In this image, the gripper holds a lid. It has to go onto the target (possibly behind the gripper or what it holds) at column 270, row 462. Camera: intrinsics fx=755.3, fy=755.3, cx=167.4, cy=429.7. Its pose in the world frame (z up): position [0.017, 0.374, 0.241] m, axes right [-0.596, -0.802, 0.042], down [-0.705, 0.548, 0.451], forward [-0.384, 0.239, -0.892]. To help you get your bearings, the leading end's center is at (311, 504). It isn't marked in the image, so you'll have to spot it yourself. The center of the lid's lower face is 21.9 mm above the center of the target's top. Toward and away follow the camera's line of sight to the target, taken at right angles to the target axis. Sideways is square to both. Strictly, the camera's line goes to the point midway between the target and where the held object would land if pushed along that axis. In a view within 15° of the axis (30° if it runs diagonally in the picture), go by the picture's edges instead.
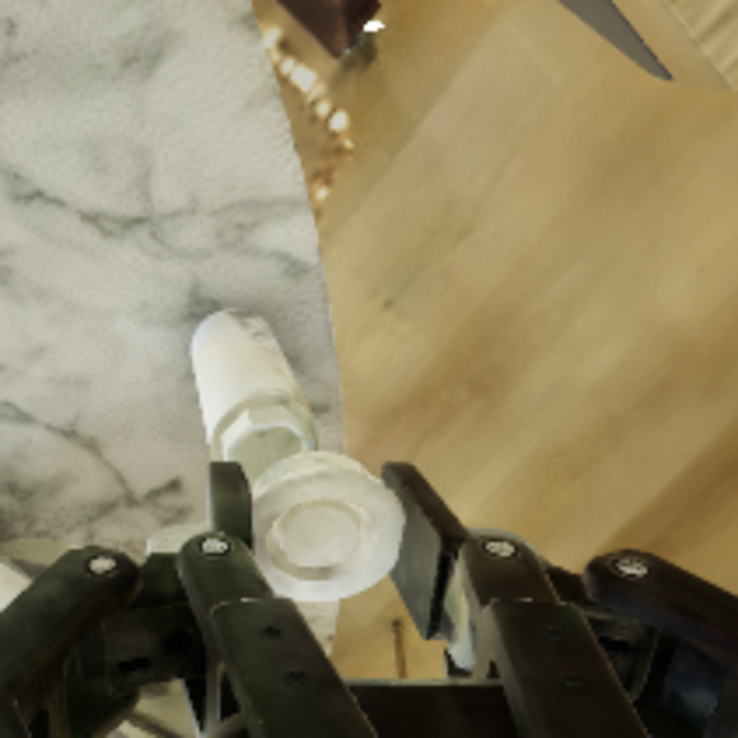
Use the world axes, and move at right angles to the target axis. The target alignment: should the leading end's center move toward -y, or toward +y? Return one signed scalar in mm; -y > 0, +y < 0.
-5.2

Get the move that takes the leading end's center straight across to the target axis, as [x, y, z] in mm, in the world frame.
[1.9, 5.2, 0.0]

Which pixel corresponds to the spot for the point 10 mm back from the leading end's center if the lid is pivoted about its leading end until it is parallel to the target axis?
(322, 530)

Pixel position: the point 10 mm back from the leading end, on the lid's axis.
(319, 534)

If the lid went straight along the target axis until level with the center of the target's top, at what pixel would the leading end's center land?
(292, 456)

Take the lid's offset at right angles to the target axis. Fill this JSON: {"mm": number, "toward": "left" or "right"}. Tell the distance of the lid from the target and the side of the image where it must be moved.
{"mm": 5.6, "toward": "left"}

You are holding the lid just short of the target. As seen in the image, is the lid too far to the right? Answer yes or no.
Yes

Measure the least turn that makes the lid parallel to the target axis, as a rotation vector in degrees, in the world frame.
[6, 3, 0]

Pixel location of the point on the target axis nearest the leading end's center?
(287, 510)

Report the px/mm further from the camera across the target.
3.5

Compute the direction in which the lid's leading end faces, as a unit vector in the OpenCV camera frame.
[0.01, -0.54, 0.84]

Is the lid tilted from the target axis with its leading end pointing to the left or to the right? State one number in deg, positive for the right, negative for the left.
4.9

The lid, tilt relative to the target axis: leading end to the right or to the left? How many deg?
4.9° right
